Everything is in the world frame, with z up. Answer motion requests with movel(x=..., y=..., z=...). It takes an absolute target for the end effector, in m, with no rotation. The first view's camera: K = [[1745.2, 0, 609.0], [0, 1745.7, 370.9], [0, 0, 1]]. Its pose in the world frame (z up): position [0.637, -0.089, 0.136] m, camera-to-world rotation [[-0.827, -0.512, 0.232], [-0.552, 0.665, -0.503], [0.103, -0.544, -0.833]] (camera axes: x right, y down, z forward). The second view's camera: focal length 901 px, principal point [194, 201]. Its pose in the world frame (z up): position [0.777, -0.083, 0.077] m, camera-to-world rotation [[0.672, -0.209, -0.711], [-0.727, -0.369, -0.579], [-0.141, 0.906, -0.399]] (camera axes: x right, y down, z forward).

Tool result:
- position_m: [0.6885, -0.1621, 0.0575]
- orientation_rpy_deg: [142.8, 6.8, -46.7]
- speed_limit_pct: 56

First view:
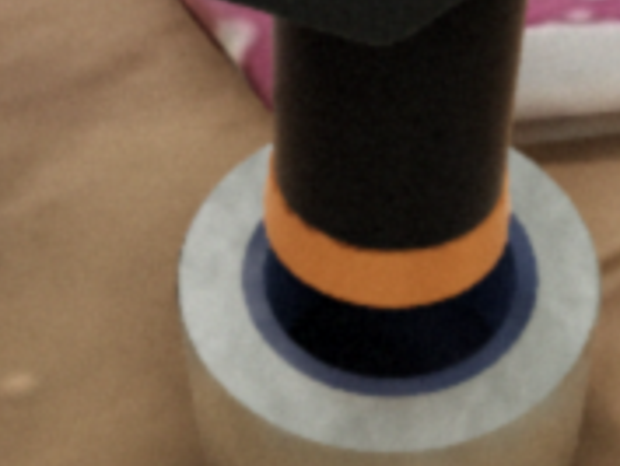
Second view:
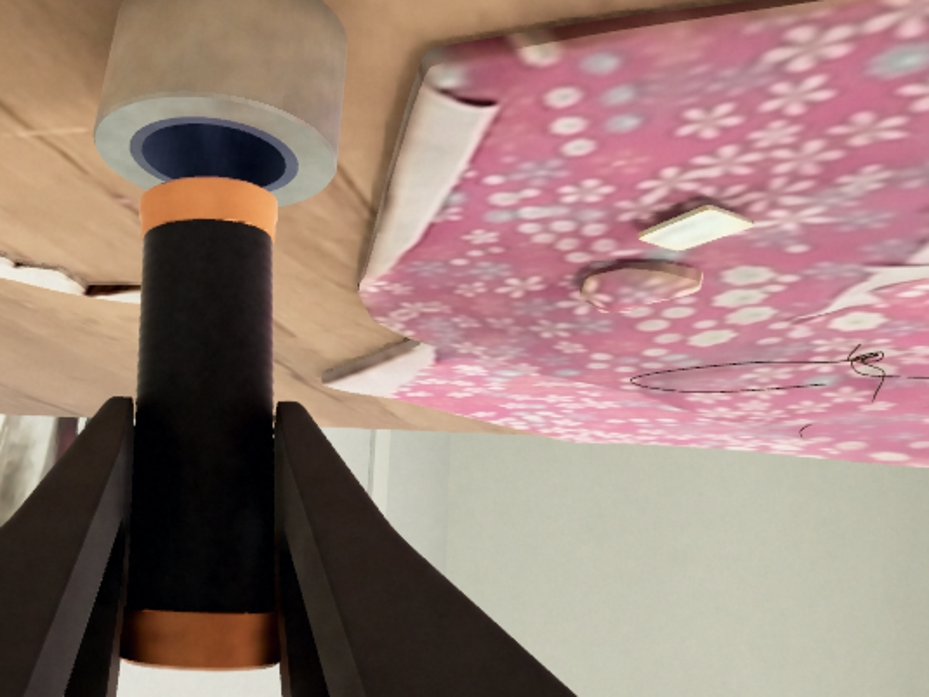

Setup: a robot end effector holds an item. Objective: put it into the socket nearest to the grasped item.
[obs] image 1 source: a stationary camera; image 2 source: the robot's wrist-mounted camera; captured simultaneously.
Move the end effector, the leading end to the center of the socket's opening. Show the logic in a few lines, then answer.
Now at [0.6885, -0.1621, 0.0575]
Move by [-0.0004, -0.0001, -0.0066]
x: 0.6885 - 0.0004 = 0.6881
y: -0.1621 - 0.0001 = -0.1622
z: 0.0575 - 0.0066 = 0.0509
Final answer: movel(x=0.6881, y=-0.1622, z=0.0509)
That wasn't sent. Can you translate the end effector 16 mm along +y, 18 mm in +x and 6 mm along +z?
movel(x=0.7065, y=-0.1461, z=0.0635)
